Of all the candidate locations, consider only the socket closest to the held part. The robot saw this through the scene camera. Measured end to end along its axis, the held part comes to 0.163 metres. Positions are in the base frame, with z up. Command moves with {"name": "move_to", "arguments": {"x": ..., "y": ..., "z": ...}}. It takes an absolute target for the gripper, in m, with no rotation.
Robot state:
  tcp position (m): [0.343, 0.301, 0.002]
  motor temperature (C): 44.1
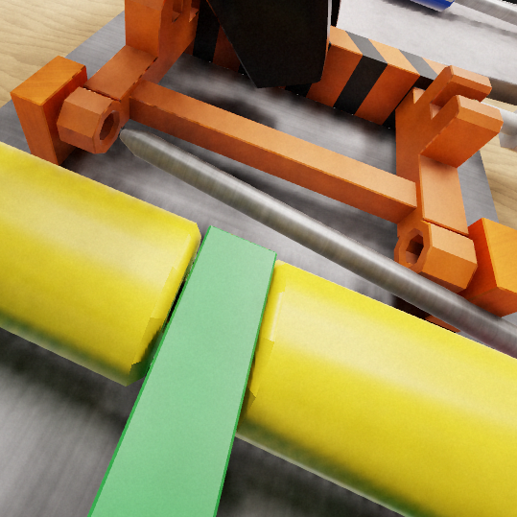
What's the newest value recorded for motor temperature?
44.1 C

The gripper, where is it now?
[0.343, 0.301, 0.002]
